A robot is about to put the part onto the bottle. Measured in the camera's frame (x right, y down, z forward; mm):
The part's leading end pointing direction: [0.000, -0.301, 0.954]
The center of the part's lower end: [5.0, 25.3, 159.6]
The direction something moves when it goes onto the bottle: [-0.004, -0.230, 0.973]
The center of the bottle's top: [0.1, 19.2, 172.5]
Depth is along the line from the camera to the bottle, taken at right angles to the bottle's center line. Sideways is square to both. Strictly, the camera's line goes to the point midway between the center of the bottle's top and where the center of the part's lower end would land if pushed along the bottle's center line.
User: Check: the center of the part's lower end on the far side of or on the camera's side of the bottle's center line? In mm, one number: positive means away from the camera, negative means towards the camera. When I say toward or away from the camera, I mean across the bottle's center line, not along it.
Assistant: +3
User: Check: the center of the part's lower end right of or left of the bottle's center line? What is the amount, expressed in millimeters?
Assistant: right, 5 mm
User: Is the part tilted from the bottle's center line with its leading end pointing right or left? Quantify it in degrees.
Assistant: 0°
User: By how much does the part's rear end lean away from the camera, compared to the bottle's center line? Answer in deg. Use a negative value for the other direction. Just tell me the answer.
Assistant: +4
